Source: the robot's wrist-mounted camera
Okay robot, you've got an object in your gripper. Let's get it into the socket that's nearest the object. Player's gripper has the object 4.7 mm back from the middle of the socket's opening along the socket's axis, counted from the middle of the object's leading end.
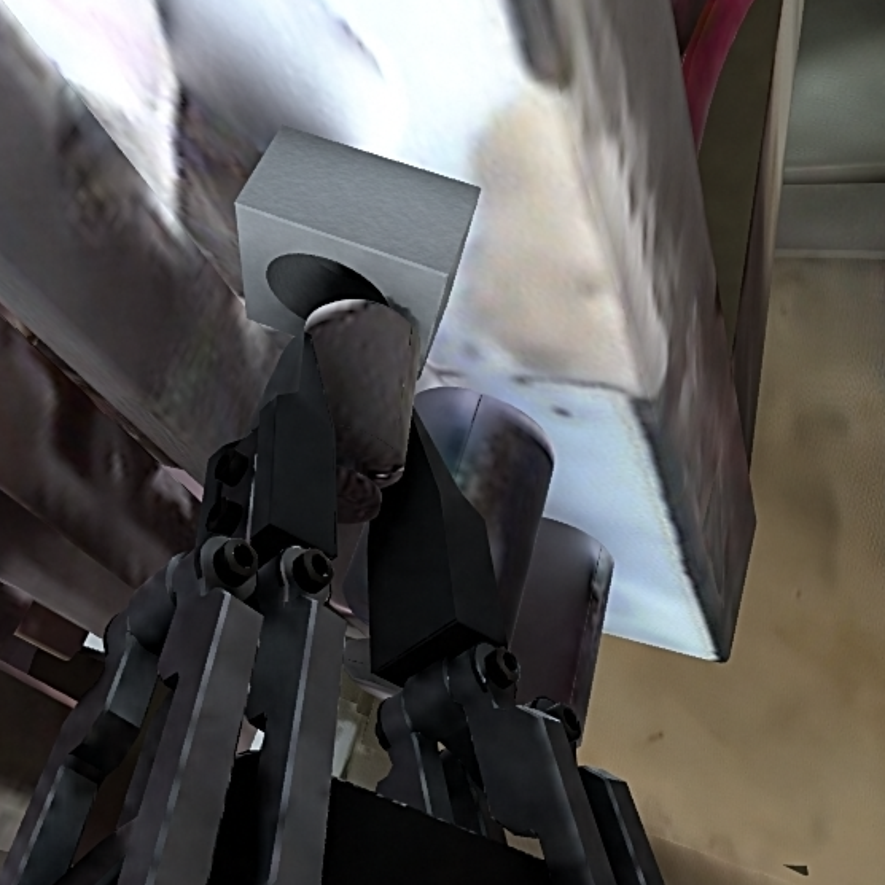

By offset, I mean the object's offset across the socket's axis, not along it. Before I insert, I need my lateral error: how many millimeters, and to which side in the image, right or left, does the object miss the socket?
10.9 mm, right
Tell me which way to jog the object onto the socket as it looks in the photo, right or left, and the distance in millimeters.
Left, 10.9 millimeters
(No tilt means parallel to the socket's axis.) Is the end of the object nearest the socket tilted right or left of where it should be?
left
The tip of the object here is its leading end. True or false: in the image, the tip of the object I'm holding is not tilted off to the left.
False
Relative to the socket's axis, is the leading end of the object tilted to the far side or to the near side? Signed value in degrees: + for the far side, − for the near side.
9.1
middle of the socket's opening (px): (327, 296)
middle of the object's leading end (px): (364, 330)
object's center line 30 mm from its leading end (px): (339, 444)
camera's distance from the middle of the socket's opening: 18.2 cm
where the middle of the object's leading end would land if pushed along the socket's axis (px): (371, 313)
